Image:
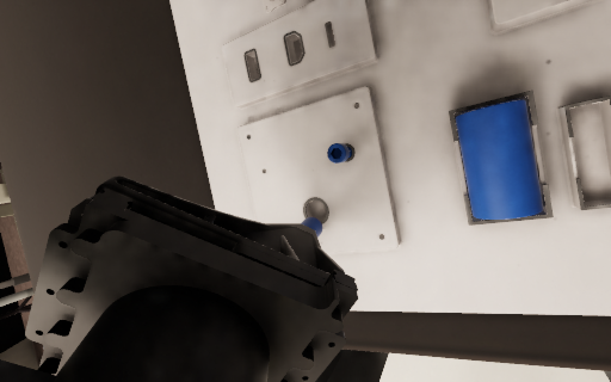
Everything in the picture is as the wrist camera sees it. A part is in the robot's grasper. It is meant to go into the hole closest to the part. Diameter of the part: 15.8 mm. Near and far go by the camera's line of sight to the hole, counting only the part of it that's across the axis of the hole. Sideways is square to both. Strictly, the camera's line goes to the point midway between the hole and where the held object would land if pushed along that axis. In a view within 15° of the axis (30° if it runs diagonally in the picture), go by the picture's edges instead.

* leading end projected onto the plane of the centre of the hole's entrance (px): (315,225)
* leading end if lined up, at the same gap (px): (312,213)

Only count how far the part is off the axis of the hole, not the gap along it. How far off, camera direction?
5.6 mm too far from the camera.

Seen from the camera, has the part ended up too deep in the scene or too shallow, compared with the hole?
Too deep
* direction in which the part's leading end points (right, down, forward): [0.32, -0.21, 0.92]

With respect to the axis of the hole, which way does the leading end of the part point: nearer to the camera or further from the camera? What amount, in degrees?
Hard to tell from this view: probably between 9° nearer and 21° further. I'd look again from closer, or from another side.

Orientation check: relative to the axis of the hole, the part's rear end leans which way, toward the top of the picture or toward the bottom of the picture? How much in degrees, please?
Hard to tell from this view: probably between 9° up and 21° down. I'd look again from closer, or from another side.
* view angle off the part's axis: 26°
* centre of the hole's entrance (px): (315,211)
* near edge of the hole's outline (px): (325,206)
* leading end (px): (312,227)
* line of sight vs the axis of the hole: 27°
